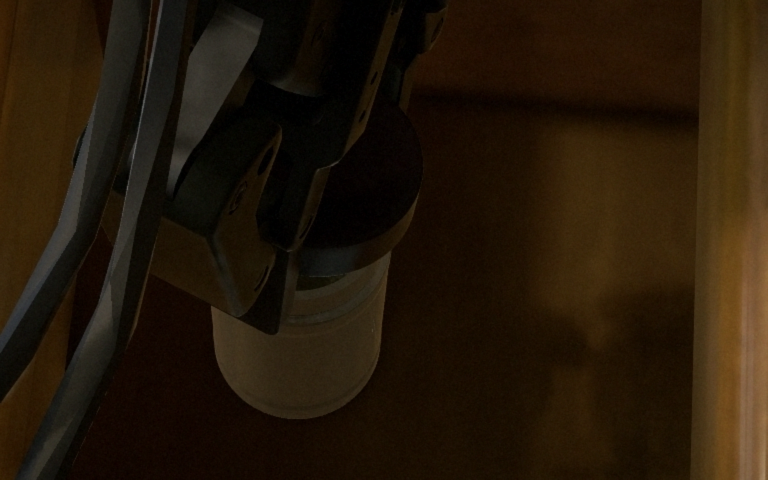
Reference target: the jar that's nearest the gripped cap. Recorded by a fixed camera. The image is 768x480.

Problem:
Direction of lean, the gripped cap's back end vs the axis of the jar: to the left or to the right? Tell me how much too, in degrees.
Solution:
right, 7°
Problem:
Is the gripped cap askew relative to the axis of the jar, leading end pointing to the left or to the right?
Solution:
left
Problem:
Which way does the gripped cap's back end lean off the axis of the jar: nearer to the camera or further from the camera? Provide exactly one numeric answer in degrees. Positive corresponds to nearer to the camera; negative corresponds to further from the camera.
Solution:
-11
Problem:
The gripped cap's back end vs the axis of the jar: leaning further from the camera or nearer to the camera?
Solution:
further
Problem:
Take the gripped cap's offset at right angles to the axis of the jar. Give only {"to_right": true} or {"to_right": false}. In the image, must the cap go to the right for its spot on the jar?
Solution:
{"to_right": false}
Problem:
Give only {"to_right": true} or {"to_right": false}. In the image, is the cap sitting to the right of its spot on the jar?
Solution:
{"to_right": true}
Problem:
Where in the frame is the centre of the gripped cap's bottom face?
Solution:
(311, 186)
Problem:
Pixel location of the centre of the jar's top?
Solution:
(297, 216)
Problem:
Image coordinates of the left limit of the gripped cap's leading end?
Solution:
(205, 181)
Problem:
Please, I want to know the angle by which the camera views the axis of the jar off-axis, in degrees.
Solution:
21°
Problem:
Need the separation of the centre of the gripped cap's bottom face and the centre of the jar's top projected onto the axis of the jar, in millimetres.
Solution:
17 mm
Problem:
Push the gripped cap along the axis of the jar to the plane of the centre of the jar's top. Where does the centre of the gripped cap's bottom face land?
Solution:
(311, 216)
